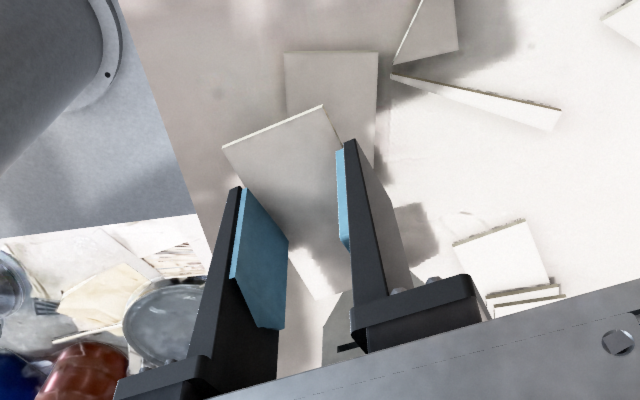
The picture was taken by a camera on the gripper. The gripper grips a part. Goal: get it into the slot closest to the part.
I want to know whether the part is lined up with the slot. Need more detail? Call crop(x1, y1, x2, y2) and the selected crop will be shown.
crop(170, 80, 490, 400)
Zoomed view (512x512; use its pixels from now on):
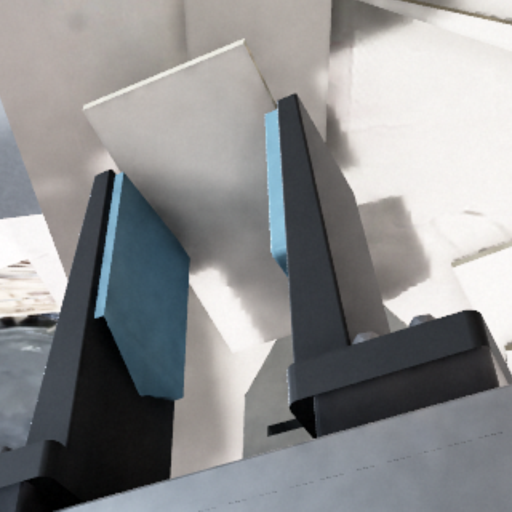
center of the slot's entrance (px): (336, 412)
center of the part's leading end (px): (301, 328)
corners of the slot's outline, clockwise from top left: (267, 426), (407, 387), (409, 398), (267, 436)
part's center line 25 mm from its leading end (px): (258, 250)
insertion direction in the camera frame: [0.41, 0.76, 0.51]
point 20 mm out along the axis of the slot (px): (306, 359)
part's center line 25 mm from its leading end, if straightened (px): (259, 252)
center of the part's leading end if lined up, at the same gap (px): (297, 344)
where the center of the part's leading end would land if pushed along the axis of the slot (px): (339, 396)
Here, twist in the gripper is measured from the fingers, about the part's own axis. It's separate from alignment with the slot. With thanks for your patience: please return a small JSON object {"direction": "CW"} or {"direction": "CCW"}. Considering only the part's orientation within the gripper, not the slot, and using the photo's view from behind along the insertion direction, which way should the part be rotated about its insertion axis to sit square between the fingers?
{"direction": "CW"}
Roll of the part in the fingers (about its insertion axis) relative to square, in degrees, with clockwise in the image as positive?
-2°
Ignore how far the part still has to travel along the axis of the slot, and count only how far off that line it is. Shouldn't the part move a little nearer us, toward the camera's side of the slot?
Yes
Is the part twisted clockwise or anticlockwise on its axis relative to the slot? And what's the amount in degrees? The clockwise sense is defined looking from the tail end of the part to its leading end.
0°
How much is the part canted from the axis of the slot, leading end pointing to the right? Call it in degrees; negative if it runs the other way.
0
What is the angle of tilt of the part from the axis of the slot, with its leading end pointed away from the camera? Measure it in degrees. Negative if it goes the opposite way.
-2
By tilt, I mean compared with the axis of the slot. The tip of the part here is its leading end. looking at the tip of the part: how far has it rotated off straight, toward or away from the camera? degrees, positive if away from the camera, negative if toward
-2°
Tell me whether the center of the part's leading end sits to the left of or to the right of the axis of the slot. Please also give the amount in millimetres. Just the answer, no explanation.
right, 3 mm
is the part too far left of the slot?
no
